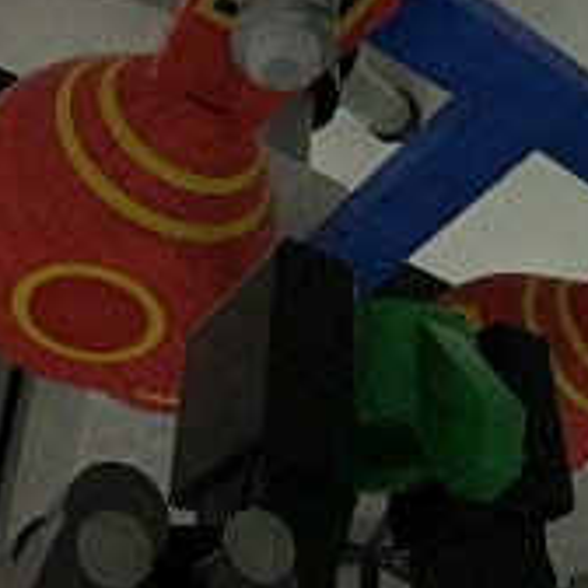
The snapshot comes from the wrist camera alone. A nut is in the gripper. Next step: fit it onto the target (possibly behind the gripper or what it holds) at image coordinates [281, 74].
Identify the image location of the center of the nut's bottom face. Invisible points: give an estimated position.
[379, 347]
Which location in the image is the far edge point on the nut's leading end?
[374, 392]
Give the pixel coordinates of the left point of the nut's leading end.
[282, 347]
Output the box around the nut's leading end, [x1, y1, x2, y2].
[282, 294, 477, 392]
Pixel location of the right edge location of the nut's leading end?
[476, 348]
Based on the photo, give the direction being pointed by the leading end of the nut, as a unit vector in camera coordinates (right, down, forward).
[-0.01, -0.87, 0.50]
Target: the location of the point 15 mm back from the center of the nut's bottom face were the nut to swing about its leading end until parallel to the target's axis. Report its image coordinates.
[382, 496]
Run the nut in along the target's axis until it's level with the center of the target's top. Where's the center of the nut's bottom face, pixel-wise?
[376, 160]
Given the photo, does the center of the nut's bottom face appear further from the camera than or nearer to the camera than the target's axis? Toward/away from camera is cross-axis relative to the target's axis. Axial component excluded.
further
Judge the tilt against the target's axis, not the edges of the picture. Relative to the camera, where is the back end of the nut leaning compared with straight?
Away from the camera
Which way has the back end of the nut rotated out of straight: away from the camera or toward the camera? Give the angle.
Away from the camera, 4°
